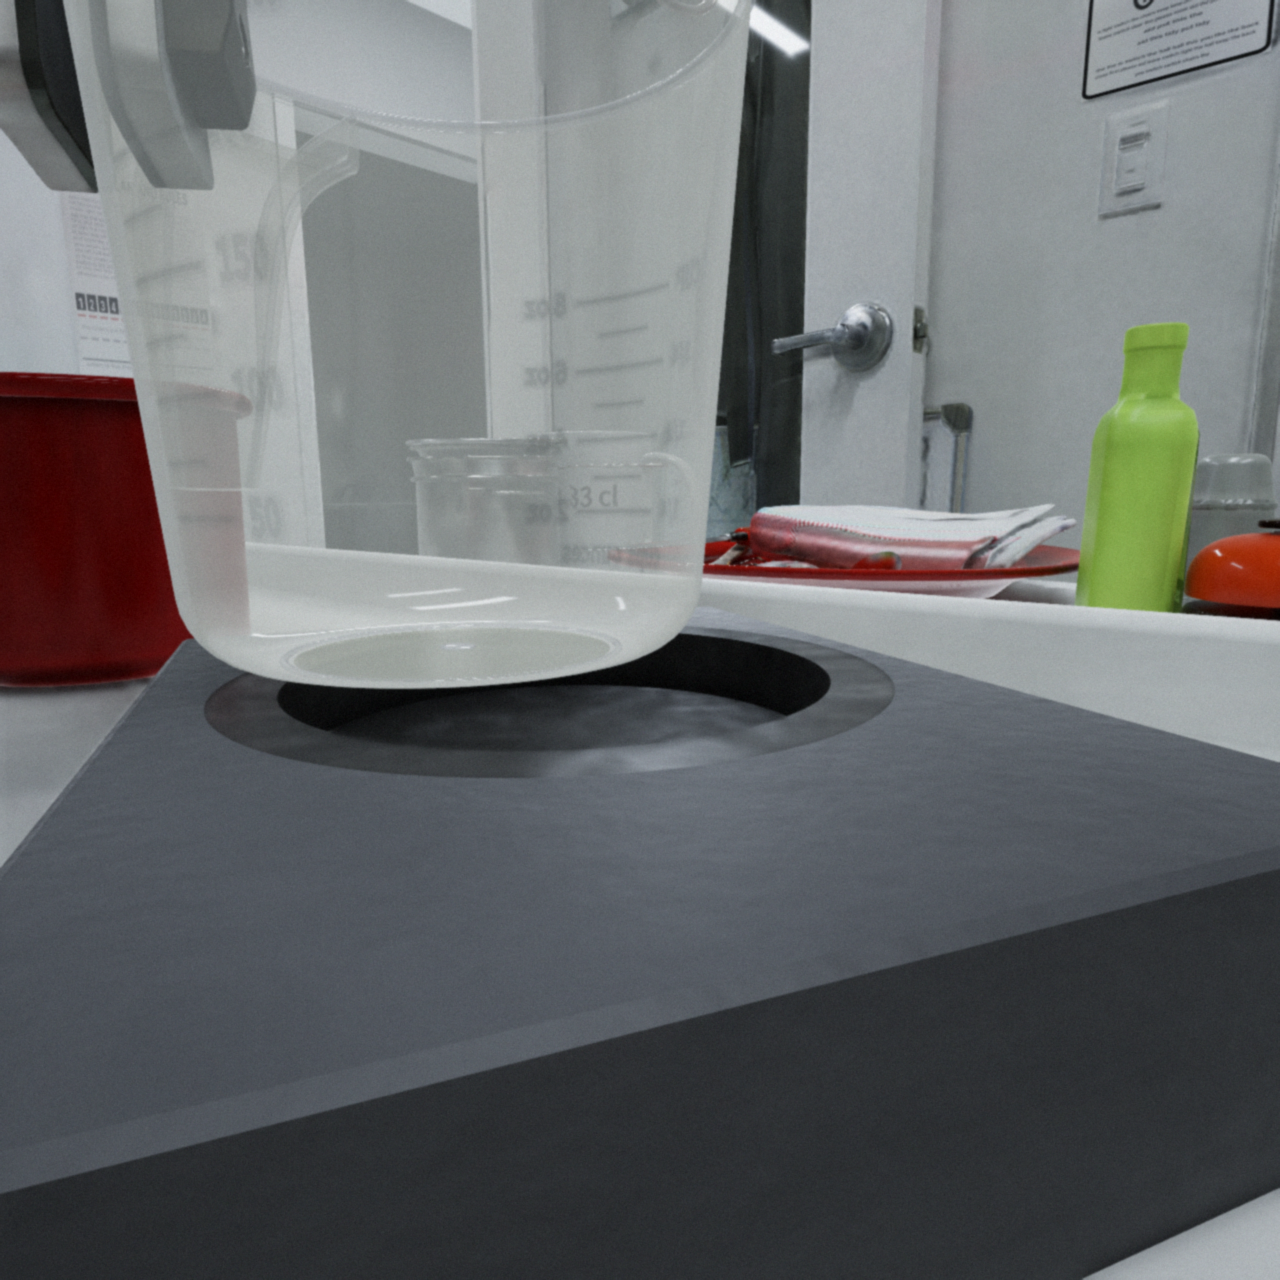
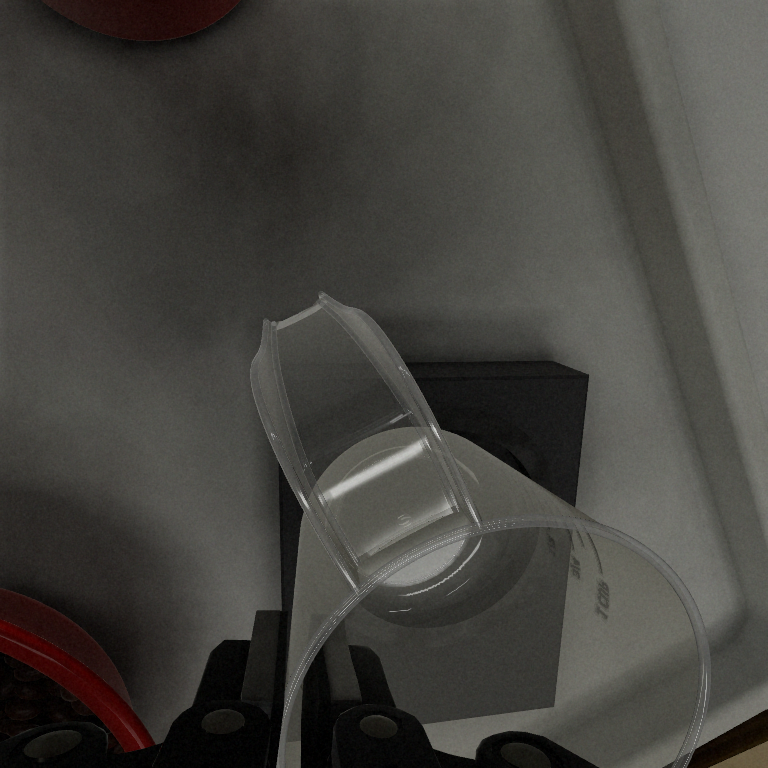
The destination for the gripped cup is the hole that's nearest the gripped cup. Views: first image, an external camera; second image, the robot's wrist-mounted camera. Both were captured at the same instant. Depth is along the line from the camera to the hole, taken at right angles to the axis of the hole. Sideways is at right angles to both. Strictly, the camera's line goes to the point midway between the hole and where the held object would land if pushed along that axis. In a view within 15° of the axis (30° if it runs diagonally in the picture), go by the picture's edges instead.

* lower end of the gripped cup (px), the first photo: [457, 653]
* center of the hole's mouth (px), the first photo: [561, 671]
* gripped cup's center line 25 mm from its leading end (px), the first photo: [450, 472]
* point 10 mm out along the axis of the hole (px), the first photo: [560, 600]
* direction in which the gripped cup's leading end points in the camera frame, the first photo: [0.01, 0.99, 0.16]
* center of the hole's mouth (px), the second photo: [439, 533]
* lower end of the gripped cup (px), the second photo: [403, 519]
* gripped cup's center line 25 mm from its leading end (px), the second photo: [423, 558]
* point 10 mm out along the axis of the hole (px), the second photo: [448, 548]
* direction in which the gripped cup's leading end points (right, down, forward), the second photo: [-0.18, -0.21, 0.96]
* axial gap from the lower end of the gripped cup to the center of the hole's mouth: 2.3 mm
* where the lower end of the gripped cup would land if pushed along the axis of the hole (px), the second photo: [402, 516]
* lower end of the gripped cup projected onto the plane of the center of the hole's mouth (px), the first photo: [458, 669]
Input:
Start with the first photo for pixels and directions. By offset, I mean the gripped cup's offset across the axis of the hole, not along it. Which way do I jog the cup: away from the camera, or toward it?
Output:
toward
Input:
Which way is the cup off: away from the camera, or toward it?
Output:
away
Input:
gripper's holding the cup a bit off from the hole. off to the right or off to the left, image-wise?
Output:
to the left
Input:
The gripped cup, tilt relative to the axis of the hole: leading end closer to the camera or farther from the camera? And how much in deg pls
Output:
1° closer
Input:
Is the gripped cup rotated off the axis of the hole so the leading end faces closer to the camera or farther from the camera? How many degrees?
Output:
1° closer
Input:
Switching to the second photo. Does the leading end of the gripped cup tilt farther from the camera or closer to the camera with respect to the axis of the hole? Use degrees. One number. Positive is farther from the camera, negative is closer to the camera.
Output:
1
